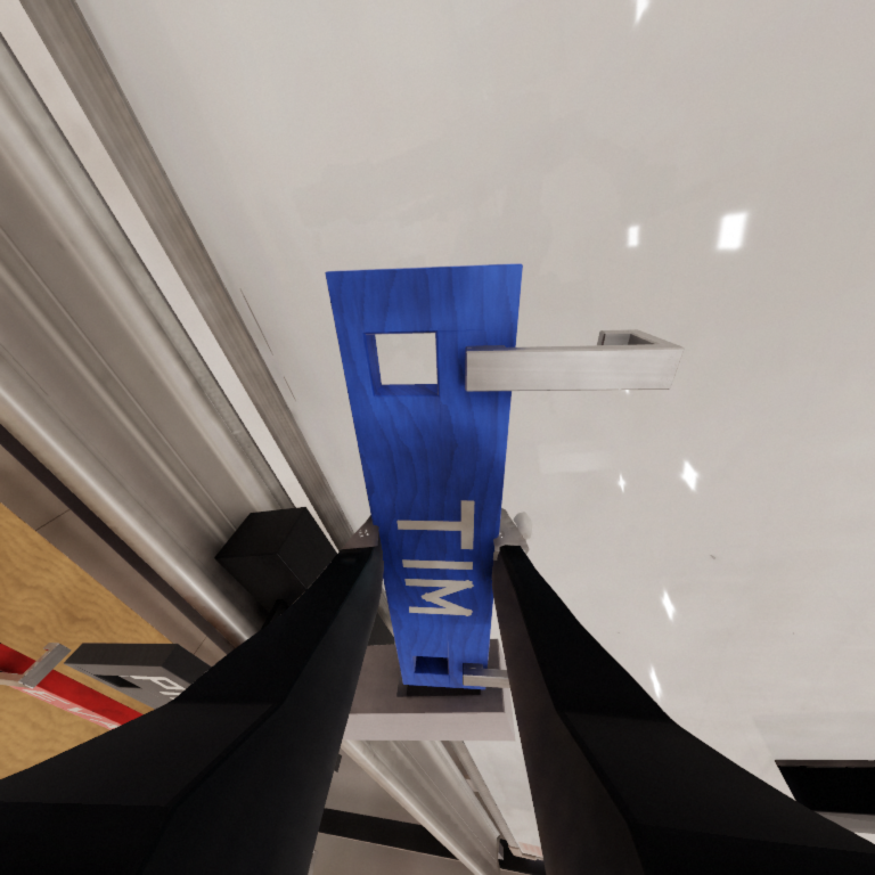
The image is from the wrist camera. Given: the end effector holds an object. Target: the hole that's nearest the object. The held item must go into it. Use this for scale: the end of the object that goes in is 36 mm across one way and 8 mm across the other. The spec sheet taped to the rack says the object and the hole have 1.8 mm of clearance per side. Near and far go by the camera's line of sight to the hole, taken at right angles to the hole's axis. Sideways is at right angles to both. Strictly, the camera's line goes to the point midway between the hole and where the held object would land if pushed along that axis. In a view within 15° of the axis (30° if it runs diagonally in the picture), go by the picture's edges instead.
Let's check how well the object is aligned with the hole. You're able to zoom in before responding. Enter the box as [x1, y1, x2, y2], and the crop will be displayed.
[210, 450, 550, 790]
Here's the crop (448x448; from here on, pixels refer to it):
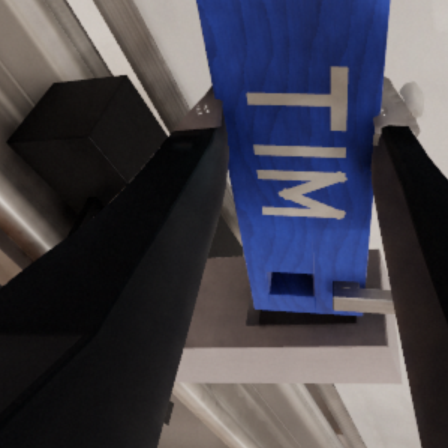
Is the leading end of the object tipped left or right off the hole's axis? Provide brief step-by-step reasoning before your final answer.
Leading end at (308, 299)
50 mm back along its center line: (304, 211)
If it were straight, that would be at (265, 221)
The difference has a component of 38.6 px right
At about 3.83 px/mm, that's 38.6 / 3.83 = 10.1 mm
Its tail end leans asin(10.1 / 50) = 12° that way, so its leading end points left
So: left
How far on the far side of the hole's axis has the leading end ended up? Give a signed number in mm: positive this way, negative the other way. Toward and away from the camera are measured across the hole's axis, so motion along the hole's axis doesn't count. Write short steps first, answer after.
Leading end at (308, 299), hole at (300, 304)
Gap along the axis ≈ 9.3 mm
Pushed straight in, it lands at (314, 310)
Its miss has a component of 14.5 px to the near side
Scale that way ≈ 3.1 px/mm
Offset = 14.5 / 3.1 = 4.7 mm
So: -4.7
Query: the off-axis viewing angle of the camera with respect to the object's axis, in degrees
23°
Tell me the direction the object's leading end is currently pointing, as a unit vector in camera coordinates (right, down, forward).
[0.04, 0.87, 0.49]
